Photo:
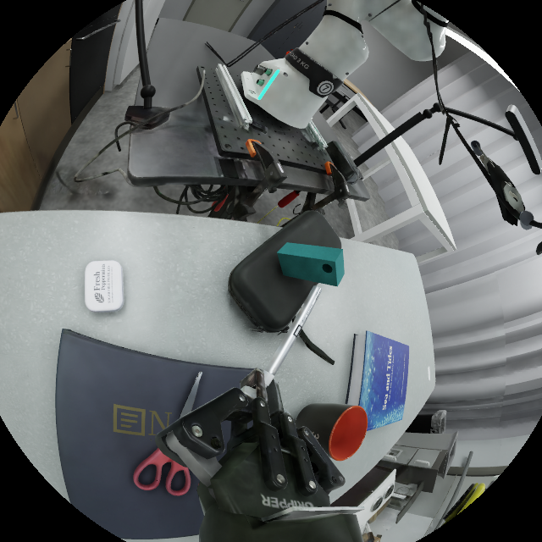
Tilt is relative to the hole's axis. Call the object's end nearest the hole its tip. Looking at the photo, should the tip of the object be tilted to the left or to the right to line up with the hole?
To the right.
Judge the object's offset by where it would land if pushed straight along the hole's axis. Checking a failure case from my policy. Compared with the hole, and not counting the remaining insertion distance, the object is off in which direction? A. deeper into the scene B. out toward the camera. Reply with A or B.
A
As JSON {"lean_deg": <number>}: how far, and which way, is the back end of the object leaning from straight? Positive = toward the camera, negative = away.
{"lean_deg": -8}
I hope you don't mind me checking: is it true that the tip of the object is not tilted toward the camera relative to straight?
No
